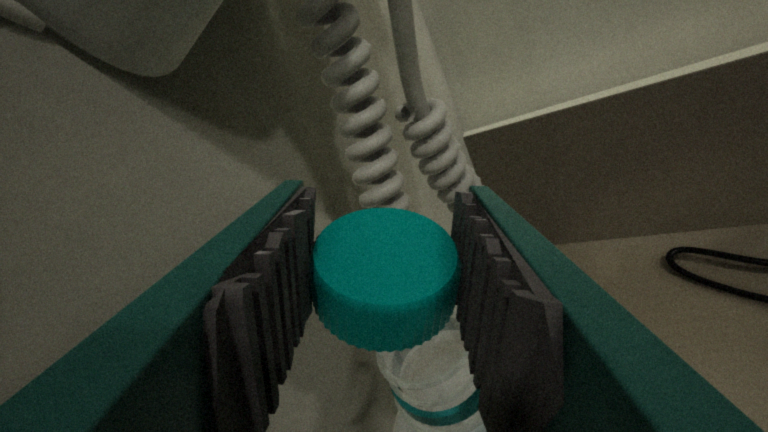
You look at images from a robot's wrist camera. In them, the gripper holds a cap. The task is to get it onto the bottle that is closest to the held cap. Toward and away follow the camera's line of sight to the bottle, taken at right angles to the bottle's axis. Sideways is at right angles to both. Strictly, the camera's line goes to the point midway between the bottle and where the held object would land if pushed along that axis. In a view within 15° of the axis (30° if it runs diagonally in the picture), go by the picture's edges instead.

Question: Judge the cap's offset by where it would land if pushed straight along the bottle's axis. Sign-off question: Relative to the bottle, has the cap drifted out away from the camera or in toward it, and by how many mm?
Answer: In toward the camera, 2.6 mm

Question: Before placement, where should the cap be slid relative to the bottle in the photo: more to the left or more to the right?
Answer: It should be slid more to the right.

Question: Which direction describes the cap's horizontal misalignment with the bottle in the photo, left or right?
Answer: Left

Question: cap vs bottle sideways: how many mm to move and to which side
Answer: 2.0 mm, right

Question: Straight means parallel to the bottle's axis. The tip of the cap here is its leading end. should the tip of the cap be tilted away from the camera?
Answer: no

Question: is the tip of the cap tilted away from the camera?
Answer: yes

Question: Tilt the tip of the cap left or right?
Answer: Right

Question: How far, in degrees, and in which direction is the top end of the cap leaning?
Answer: 23° to the right

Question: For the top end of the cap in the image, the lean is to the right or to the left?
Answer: right
